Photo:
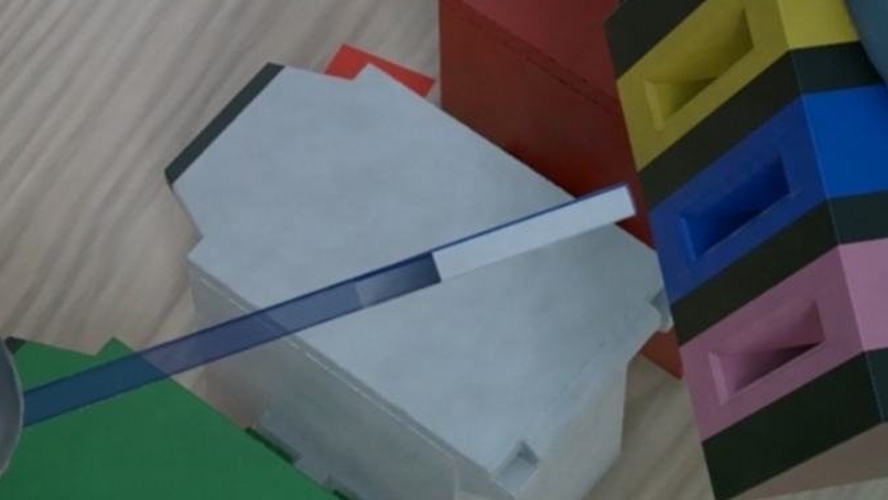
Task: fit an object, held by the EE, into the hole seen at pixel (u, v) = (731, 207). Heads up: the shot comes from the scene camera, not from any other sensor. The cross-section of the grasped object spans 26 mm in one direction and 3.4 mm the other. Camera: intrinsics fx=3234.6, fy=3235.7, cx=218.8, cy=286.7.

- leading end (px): [585, 214]
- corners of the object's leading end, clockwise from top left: [536, 216], [627, 181], [639, 213], [547, 246]
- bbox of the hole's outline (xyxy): [682, 149, 783, 259]
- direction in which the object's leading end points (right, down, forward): [0.91, -0.31, 0.28]
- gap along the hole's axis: 20.6 mm
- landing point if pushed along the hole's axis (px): [765, 189]
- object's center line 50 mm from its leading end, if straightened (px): [122, 280]
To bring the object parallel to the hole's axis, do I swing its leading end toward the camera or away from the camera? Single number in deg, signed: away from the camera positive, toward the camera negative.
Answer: -0.2
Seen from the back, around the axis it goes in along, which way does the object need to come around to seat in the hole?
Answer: Counterclockwise
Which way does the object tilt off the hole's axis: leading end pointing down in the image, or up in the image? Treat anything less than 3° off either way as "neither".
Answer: up
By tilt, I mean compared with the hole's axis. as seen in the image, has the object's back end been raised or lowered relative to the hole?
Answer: it's been lowered.
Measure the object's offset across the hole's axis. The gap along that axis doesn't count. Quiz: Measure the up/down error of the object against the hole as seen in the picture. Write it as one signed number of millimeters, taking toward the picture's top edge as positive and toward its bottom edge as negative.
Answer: +1.4 mm
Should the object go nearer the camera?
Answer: No
